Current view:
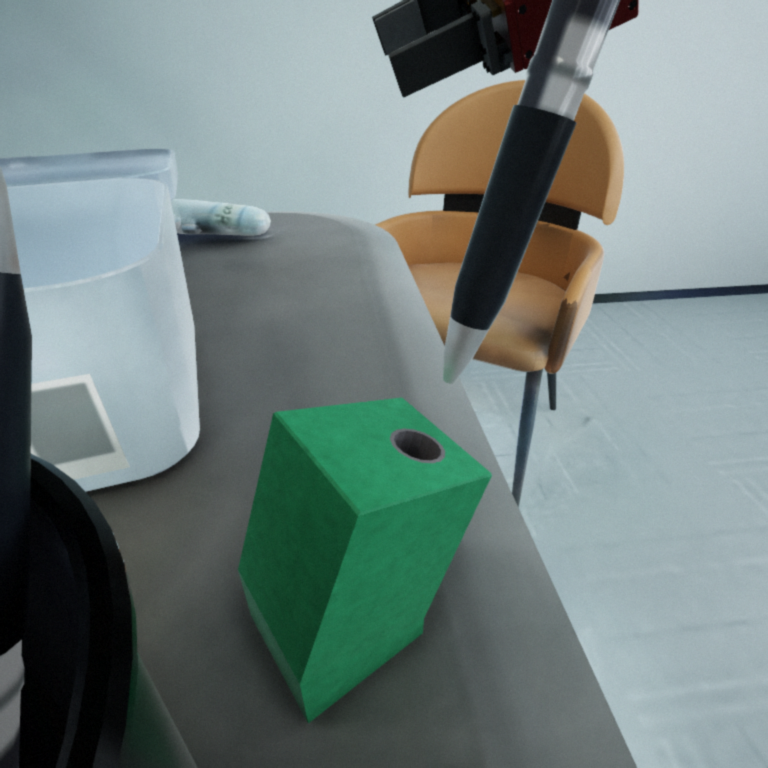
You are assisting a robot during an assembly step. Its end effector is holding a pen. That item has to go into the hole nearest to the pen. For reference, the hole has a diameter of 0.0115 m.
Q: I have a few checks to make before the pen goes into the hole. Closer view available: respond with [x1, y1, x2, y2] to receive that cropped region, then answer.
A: [270, 190, 600, 520]
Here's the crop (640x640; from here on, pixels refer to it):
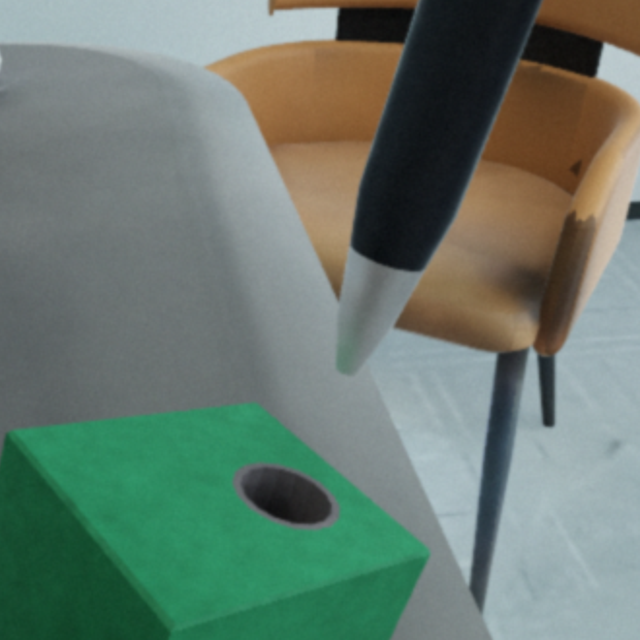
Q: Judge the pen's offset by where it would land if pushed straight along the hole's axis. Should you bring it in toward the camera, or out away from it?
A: Out away from it
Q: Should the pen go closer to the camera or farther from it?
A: Farther
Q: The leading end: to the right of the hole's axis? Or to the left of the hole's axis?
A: right
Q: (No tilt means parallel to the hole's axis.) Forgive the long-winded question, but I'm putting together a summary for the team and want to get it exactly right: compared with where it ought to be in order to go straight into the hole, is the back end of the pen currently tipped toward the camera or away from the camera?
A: Toward
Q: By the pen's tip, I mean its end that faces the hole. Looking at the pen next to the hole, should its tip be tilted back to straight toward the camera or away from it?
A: Its tip should be tilted back toward the camera.
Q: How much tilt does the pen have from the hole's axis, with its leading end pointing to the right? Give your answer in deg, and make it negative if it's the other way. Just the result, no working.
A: 1
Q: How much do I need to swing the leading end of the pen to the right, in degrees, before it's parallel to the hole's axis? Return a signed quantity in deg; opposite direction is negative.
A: -1
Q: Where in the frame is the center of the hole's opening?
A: (286, 494)
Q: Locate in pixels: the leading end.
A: (346, 370)
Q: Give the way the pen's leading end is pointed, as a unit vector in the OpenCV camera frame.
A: [-0.25, 0.86, 0.44]
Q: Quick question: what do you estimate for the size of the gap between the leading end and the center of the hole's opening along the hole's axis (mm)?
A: 19.3 mm
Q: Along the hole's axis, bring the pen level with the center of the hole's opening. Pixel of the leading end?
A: (291, 510)
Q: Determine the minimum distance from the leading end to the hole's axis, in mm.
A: 3.3 mm
